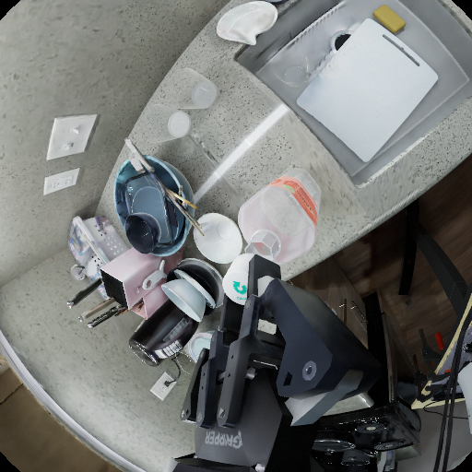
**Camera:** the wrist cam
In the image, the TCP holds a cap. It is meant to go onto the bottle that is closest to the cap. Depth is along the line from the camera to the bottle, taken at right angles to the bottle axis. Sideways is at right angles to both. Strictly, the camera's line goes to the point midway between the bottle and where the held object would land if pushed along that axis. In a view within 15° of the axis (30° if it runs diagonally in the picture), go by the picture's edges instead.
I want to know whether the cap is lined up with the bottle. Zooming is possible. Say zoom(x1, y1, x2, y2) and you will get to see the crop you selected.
zoom(210, 220, 310, 320)
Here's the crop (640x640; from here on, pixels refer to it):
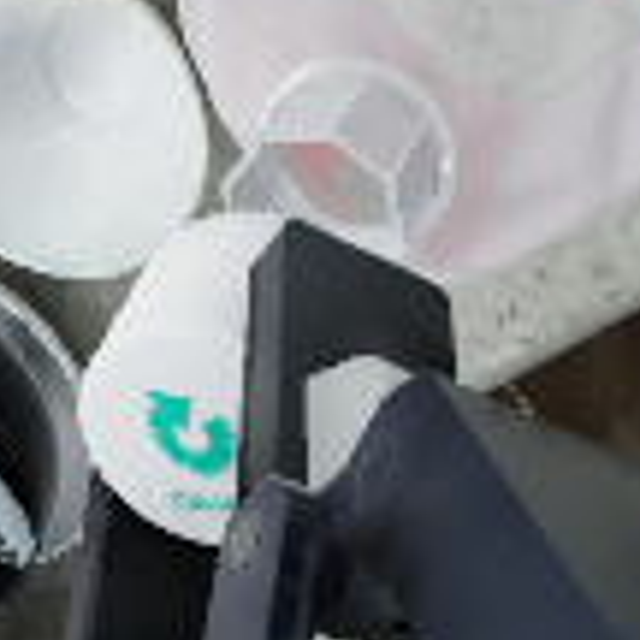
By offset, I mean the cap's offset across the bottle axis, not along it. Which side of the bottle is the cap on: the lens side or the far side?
the lens side
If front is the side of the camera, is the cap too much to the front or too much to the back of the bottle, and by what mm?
Too much to the front, 4 mm.
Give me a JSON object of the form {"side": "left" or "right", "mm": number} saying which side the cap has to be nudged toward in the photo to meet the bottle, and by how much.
{"side": "left", "mm": 4}
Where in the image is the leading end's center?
(269, 331)
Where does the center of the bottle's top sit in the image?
(311, 216)
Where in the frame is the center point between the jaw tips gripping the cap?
(264, 375)
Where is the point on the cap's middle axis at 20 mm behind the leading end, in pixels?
(214, 426)
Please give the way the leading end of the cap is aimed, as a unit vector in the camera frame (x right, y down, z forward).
[0.36, -0.39, 0.85]
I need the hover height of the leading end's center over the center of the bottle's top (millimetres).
32 mm
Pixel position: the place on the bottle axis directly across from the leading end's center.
(232, 334)
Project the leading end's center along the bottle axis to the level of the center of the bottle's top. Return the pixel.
(344, 212)
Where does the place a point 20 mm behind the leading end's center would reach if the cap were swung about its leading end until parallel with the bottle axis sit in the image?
(209, 425)
